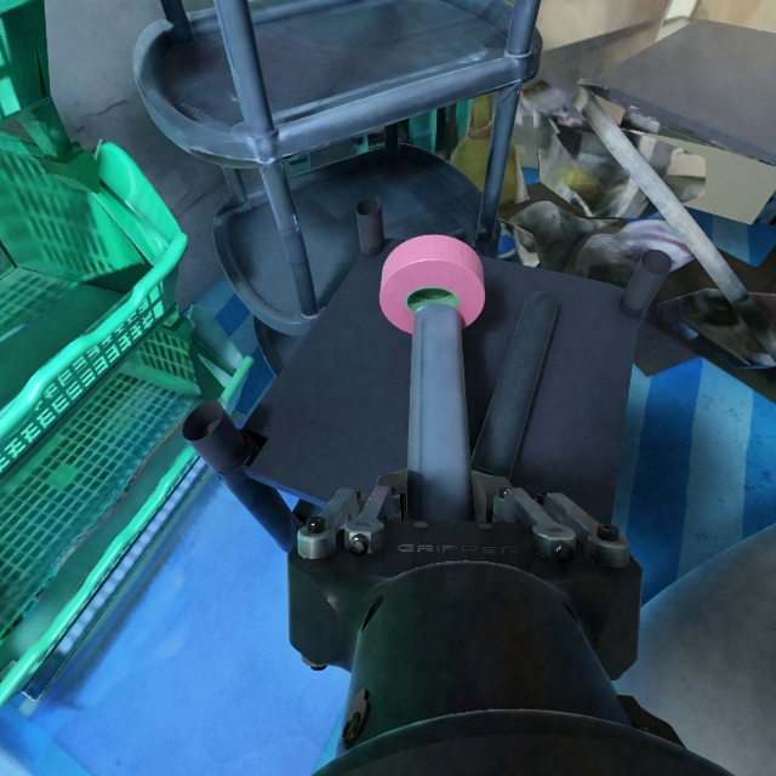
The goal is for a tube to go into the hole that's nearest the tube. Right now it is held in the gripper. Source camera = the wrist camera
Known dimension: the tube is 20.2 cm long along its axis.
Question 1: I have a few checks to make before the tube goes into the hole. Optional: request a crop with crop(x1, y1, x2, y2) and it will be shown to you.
crop(330, 160, 600, 430)
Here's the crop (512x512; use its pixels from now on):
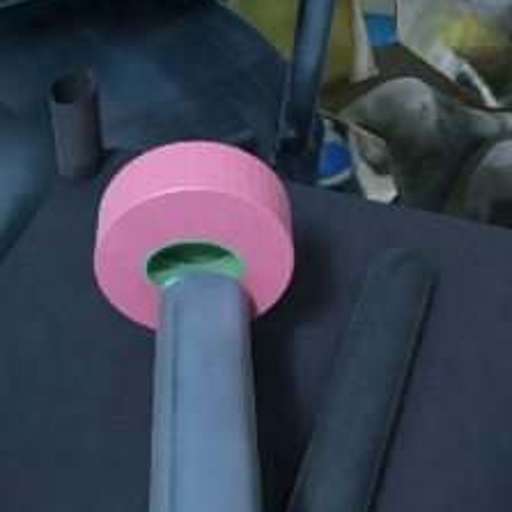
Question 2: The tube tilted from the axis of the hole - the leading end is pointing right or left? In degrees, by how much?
1° left
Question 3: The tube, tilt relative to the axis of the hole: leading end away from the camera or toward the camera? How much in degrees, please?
9° away
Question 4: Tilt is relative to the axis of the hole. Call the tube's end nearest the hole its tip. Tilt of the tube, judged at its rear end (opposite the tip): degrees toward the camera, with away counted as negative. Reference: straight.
9°
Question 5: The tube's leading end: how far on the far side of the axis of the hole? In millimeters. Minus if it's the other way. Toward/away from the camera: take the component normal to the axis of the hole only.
+10.4
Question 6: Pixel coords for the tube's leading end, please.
[201, 297]
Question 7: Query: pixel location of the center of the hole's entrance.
[193, 268]
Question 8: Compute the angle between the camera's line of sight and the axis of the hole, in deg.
43
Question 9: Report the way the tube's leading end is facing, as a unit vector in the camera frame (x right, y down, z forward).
[0.07, -0.72, 0.69]
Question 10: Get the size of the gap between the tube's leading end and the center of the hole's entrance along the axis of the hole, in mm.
4.5
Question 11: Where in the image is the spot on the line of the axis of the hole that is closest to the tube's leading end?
[193, 277]
